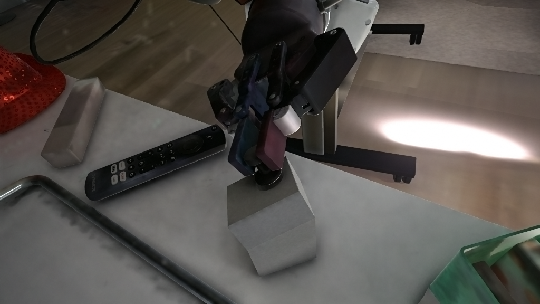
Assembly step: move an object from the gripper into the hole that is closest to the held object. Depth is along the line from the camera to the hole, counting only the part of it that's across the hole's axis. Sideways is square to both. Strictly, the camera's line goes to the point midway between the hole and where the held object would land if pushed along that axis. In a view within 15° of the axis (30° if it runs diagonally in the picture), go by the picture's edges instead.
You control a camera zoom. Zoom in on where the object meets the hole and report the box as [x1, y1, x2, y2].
[210, 140, 310, 240]
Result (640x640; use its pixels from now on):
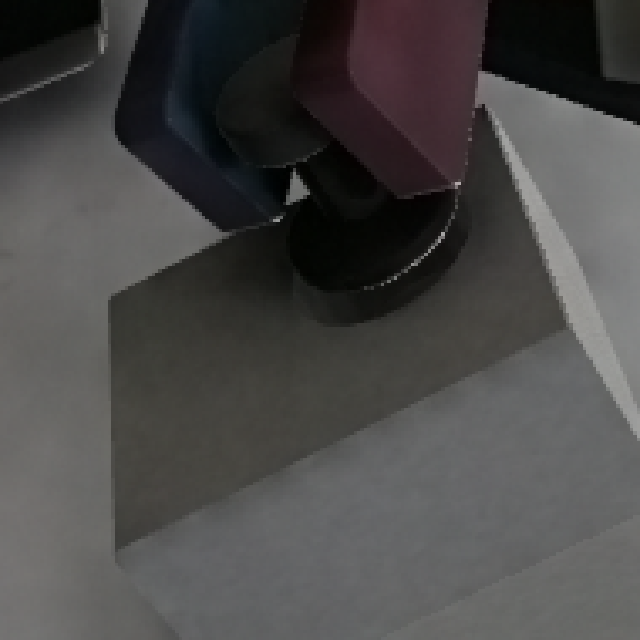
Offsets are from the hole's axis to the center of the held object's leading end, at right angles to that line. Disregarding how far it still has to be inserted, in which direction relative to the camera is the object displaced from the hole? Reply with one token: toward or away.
away
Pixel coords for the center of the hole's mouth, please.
[380, 250]
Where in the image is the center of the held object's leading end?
[378, 228]
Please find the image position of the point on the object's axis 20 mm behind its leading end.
[289, 93]
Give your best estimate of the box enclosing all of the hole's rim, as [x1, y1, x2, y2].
[292, 180, 471, 325]
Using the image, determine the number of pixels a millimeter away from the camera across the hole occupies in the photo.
5.3
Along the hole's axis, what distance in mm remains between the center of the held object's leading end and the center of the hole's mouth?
1.7 mm
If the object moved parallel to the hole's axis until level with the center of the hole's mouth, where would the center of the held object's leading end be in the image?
[385, 238]
